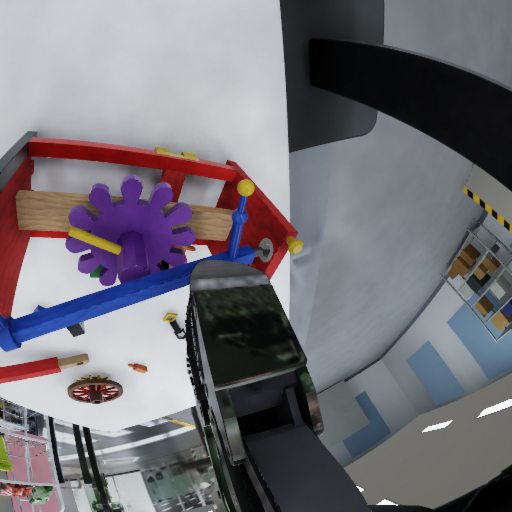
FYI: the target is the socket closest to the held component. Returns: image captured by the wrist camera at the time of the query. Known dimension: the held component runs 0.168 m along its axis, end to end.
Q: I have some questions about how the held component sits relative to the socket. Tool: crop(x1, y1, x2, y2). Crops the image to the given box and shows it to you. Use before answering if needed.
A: crop(200, 200, 300, 300)
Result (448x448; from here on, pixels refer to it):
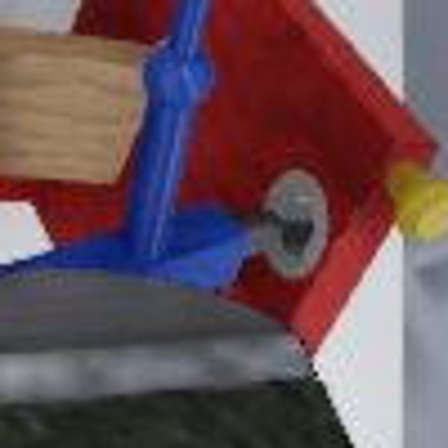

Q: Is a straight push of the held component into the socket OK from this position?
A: No. Swing the held component's back end 16.9° up in the image, pivoting on its leading end. Then push it straight in.
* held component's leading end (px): [273, 224]
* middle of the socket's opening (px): [295, 224]
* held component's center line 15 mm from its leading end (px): [183, 253]
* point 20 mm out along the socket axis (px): [170, 218]
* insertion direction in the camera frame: [0.82, 0.03, 0.58]
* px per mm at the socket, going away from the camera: 4.4
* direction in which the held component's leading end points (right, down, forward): [0.78, -0.26, 0.57]
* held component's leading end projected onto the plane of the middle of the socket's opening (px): [296, 225]
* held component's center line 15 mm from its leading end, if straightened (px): [179, 219]
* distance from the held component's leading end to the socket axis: 0 mm
